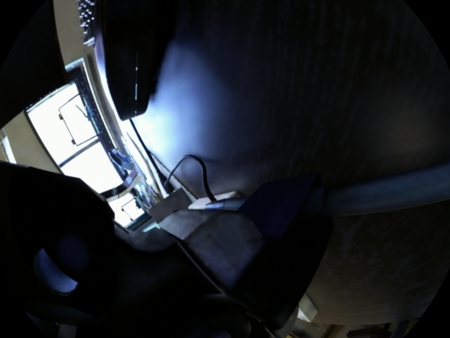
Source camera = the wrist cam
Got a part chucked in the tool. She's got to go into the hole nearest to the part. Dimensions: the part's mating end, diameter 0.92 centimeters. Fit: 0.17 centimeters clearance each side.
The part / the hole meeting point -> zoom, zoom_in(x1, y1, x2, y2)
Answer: zoom_in(150, 170, 270, 290)
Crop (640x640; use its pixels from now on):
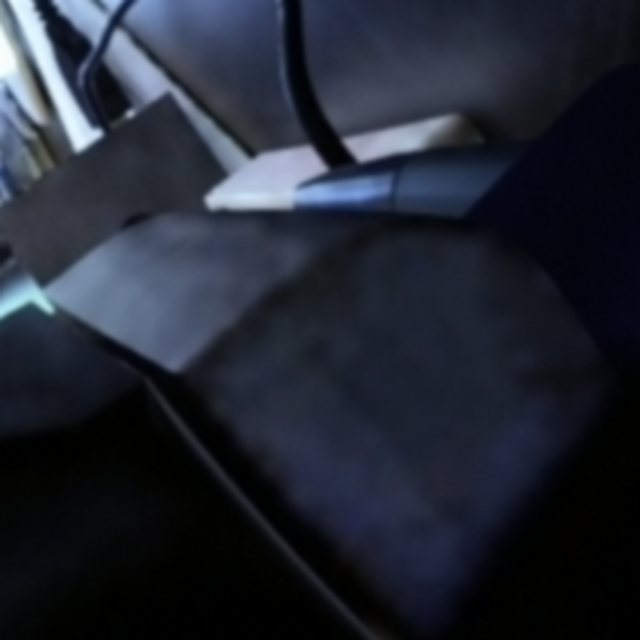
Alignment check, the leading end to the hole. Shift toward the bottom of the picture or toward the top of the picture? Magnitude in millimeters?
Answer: Down, 0.5 mm
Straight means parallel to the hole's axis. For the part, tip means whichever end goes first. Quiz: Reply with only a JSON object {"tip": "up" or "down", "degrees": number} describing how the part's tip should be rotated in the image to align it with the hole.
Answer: {"tip": "down", "degrees": 3.3}
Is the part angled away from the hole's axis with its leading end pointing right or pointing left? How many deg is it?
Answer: Left, 13.9 degrees
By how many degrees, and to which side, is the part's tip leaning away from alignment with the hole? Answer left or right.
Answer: 13.9 degrees, left
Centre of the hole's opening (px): (144, 237)
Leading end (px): (308, 199)
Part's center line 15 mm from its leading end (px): (390, 199)
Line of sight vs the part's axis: 31.1 degrees
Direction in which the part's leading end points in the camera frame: [-0.60, 0.19, 0.78]
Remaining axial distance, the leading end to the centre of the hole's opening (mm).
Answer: Unclear from nearly end-on: about 136 to 161 mm. A look from the side would help.
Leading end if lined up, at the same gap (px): (309, 203)
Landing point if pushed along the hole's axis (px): (143, 235)
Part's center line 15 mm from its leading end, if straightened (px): (356, 187)
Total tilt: 14.3 degrees
